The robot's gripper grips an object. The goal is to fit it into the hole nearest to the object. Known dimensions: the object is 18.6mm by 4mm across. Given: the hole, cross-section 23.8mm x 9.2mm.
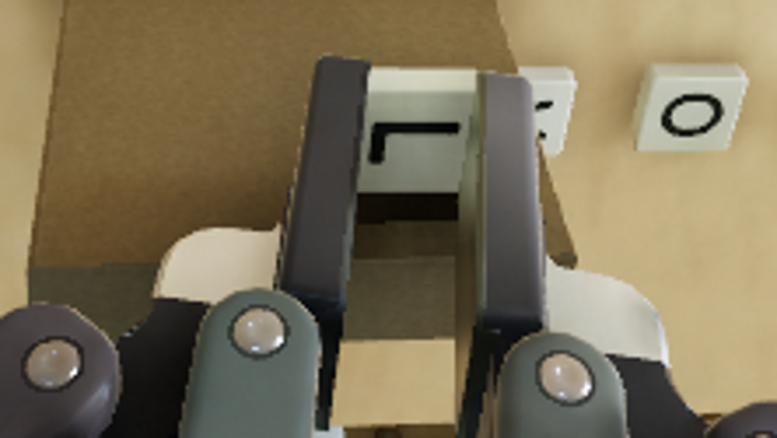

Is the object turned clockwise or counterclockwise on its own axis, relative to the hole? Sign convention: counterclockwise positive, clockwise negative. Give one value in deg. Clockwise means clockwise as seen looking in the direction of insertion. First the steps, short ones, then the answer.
Across its leading end, its midline runs from (335, 182) to (473, 182)
Matched to the hole, that would run from (335, 183) to (473, 180)
So it's rolled about 2° clockwise
So: -2
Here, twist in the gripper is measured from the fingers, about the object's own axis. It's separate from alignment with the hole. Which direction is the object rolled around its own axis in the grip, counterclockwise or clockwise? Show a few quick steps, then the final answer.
Across its leading end, its midline runs from (335, 182) to (473, 182)
Square in the fingers, that would run from (335, 173) to (474, 191)
So it's rolled about 9° counterclockwise
So: counterclockwise
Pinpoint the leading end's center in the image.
(404, 182)
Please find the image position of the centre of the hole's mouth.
(389, 194)
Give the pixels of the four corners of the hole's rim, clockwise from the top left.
(298, 169), (470, 167), (483, 220), (303, 224)
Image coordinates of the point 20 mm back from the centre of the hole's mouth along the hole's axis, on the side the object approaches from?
(405, 81)
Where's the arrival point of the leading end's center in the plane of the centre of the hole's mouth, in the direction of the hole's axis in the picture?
(402, 196)
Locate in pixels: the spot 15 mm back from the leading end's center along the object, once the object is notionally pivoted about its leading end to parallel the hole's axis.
(417, 97)
